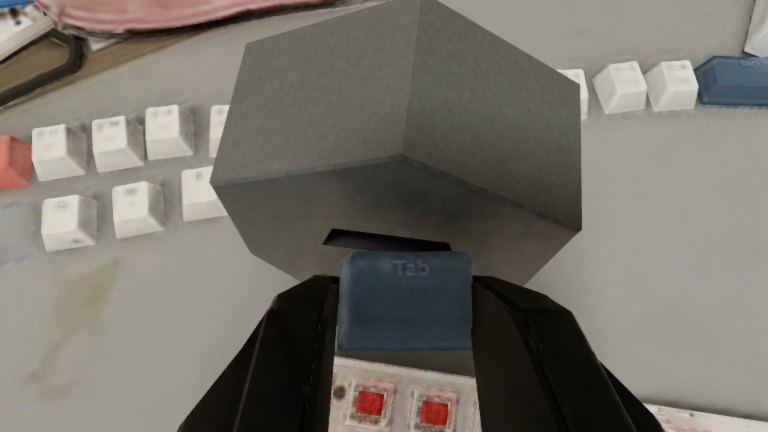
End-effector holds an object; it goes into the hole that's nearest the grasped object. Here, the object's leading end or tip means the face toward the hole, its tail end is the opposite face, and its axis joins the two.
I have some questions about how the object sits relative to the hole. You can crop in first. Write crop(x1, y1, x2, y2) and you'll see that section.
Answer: crop(290, 80, 600, 390)
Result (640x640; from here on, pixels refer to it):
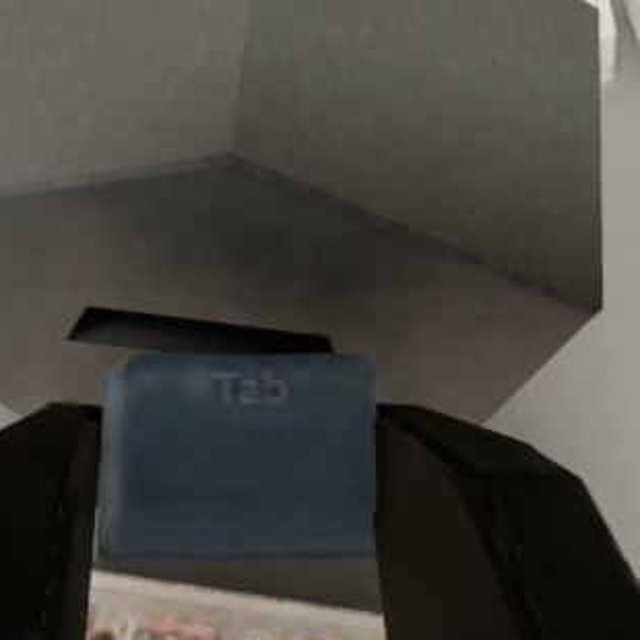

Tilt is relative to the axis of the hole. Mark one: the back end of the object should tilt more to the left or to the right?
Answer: left

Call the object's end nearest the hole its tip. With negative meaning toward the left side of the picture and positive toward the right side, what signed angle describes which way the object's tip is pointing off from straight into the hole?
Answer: -8°

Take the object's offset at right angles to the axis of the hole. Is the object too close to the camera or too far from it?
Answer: Too close

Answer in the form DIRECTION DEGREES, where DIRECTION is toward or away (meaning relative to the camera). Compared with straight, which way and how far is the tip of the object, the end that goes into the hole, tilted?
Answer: toward 4
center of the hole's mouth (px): [205, 340]
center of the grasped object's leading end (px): [245, 357]
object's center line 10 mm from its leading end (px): [248, 463]
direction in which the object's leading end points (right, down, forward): [-0.01, -0.95, 0.32]
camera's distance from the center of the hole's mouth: 12.1 cm
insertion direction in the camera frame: [0.12, -0.92, 0.38]
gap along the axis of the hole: 4 mm
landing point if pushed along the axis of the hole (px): [250, 314]
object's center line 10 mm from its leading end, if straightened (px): [233, 461]
